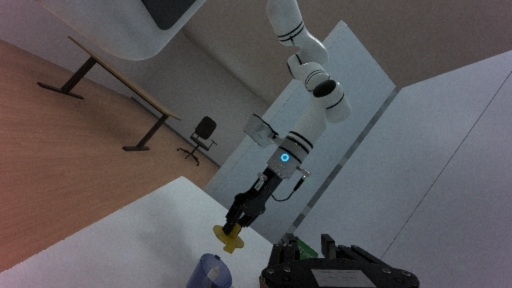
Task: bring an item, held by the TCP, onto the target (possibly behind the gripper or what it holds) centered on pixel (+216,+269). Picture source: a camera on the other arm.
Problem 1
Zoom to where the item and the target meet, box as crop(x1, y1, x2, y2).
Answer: crop(170, 178, 280, 288)
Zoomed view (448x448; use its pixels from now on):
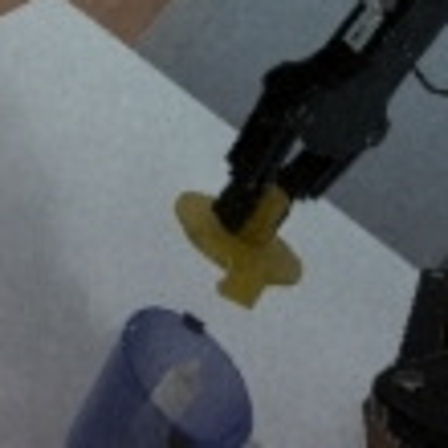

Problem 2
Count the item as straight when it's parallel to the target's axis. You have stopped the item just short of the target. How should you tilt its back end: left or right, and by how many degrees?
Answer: Right, 9°

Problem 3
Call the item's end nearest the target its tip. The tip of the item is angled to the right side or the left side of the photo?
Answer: It is angled to the right side.

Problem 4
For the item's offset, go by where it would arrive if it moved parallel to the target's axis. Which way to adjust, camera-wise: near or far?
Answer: Near.

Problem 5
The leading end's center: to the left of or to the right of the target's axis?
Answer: left

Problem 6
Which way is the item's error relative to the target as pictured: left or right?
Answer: Left

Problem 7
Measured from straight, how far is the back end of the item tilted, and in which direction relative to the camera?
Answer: 4°, away from the camera
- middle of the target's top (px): (189, 372)
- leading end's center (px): (227, 257)
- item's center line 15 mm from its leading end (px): (244, 227)
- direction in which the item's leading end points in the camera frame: [-0.50, 0.85, -0.18]
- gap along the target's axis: 28.5 mm
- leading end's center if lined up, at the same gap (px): (233, 316)
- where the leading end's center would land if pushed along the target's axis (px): (188, 306)
